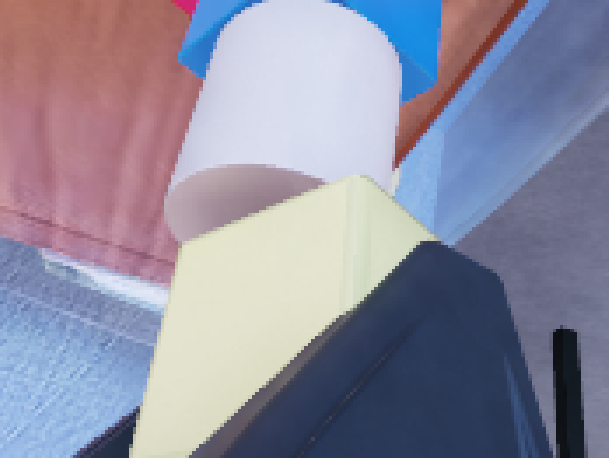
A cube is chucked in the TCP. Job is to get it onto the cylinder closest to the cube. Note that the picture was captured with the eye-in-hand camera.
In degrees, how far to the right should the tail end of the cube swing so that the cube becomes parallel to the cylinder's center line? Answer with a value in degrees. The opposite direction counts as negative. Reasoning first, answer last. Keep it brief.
Leading end at [342, 268]
10 mm back along its center line: [335, 342]
If it were straight, that would be at [331, 342]
The difference has a component of 4.2 px to the right
At about 8.65 px/mm, that's 4.2 / 8.65 = 0.5 mm
Its tail end leans asin(0.5 / 10) = 3° that way, so its leading end points to the left
So: -3
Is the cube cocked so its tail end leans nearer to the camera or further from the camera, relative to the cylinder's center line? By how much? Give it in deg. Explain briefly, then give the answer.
If it were straight, the cube would be seen about 59° from end-on
It's seen about 59° from end-on
Its tail end leans 59 - 59 = 0°
So: 0 degrees
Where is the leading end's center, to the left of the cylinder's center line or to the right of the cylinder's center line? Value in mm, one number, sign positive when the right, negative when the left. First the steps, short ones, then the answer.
Leading end at [342, 268], cylinder at [272, 234]
Gap along the axis ≈ 3.4 mm
Pushed straight on, it lands at [345, 246]
Its miss has a component of 74.1 px to the right
Scale that way ≈ 7.86 px/mm
Offset = 74.1 / 7.86 = 9.4 mm
So: 9.4
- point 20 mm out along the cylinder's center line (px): [240, 381]
